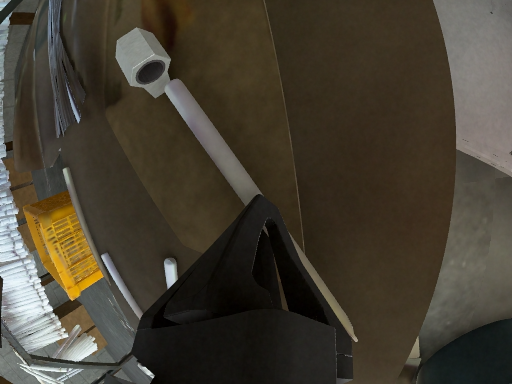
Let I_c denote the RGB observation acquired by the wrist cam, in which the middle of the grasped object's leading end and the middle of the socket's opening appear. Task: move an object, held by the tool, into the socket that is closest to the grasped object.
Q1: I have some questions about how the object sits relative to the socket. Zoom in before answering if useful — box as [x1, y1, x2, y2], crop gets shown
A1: [130, 30, 230, 130]
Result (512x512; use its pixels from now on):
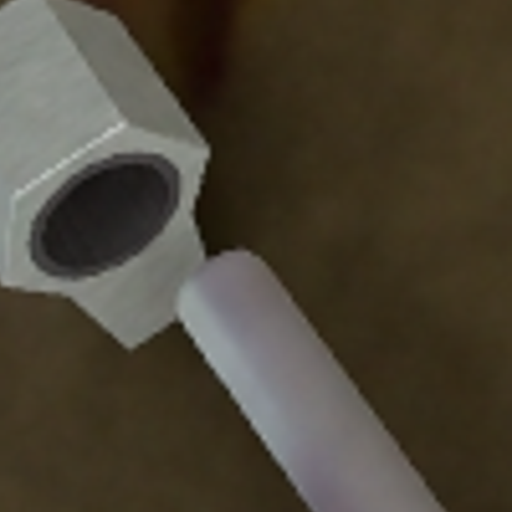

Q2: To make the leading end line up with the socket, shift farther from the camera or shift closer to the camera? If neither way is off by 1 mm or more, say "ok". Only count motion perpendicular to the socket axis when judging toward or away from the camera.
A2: closer

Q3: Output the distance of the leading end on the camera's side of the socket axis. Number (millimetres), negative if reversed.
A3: -3.7
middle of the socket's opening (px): (106,217)
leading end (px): (214,279)
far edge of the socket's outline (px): (129,250)
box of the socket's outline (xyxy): [41, 163, 168, 268]
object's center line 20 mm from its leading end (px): (298,398)
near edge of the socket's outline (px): (81,181)
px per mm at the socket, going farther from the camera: 4.9
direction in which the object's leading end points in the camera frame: [-0.58, -0.81, 0.01]
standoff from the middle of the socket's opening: 14.7 mm
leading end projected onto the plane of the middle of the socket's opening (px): (162,201)
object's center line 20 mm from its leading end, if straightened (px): (295,400)
